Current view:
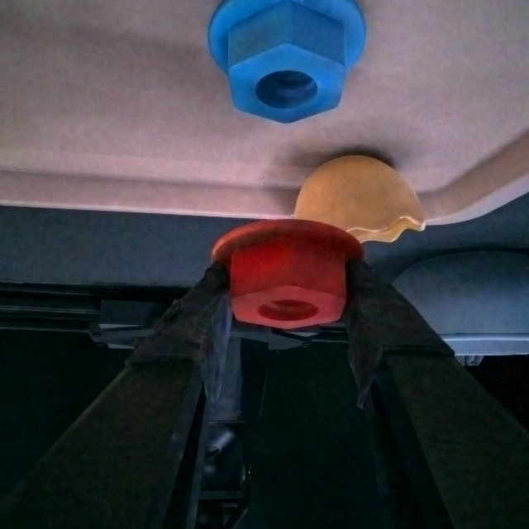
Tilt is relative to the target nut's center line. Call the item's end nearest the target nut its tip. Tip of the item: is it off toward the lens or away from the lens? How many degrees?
Away from the lens, 11°
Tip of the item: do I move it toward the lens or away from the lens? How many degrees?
Toward the lens, 11°
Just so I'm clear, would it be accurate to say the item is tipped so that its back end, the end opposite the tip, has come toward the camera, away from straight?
Yes
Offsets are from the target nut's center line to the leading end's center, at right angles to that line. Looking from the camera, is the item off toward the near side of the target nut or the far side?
Far side
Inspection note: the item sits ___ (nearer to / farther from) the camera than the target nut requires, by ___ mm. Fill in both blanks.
Farther from, 15 mm
